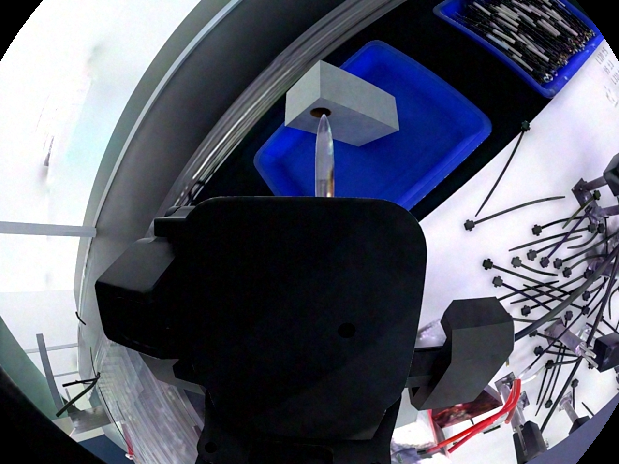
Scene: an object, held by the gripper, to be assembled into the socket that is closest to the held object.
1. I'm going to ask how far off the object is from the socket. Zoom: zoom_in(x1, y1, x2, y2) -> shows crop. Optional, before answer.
zoom_in(280, 80, 380, 180)
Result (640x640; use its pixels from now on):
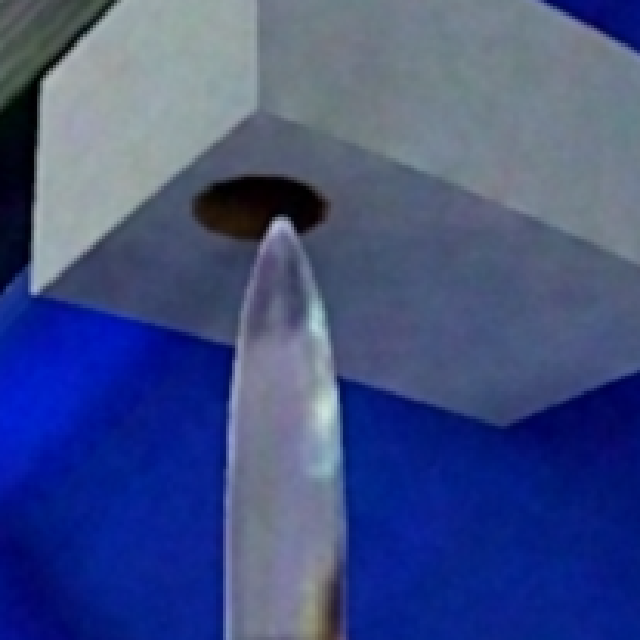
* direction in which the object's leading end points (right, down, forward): [0.01, -0.99, 0.12]
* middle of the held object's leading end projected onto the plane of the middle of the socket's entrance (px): [281, 201]
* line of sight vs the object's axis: 55°
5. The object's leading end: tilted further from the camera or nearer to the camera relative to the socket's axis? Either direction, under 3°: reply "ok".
further
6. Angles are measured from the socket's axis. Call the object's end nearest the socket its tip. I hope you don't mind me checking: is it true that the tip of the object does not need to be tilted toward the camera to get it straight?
No
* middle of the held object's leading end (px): [281, 223]
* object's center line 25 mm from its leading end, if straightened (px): [282, 395]
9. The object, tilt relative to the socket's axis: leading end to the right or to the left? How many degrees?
0°
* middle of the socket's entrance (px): [260, 208]
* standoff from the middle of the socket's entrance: 3.3 mm
